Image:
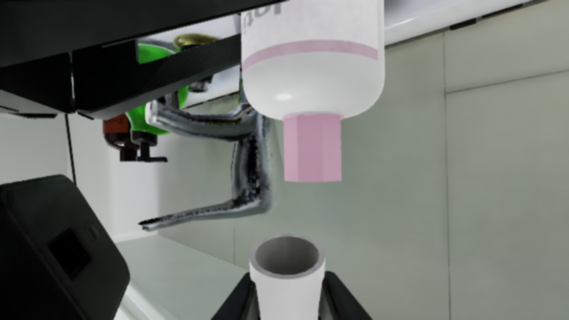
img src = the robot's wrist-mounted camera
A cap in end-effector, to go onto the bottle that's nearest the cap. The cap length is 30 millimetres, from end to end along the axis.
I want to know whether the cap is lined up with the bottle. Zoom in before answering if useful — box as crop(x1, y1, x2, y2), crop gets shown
crop(200, 120, 400, 320)
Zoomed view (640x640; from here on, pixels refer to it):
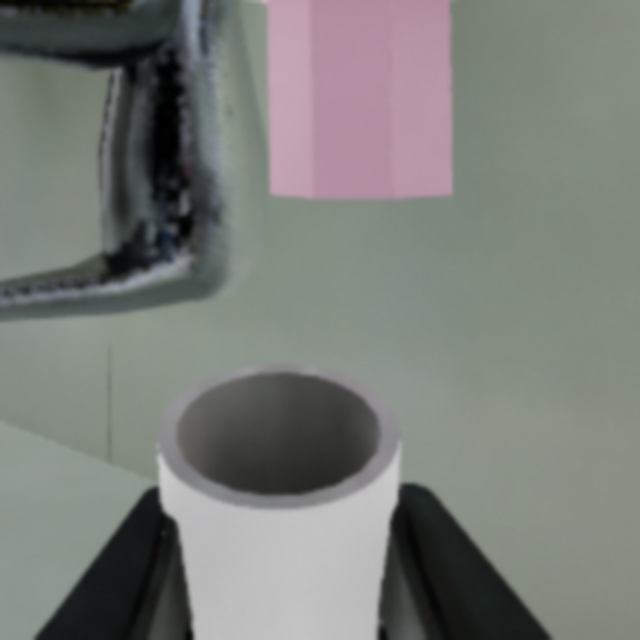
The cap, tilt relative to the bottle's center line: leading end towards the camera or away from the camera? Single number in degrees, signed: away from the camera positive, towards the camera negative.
-17
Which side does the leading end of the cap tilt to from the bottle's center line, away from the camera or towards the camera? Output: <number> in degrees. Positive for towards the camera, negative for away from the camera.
17
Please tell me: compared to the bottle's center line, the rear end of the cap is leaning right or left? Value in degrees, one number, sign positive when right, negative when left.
-1
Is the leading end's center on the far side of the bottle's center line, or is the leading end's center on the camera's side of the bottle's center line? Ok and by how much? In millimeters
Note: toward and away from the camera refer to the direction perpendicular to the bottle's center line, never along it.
Unclear from this view: probably between 12 mm to the camera's side and 4 mm to the far side. A closer look or another angle would help.
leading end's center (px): (278, 427)
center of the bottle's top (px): (363, 192)
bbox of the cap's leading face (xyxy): [157, 364, 399, 509]
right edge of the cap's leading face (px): (399, 429)
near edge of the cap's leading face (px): (272, 510)
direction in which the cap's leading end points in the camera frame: [-0.01, -0.96, -0.28]
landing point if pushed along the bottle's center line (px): (274, 194)
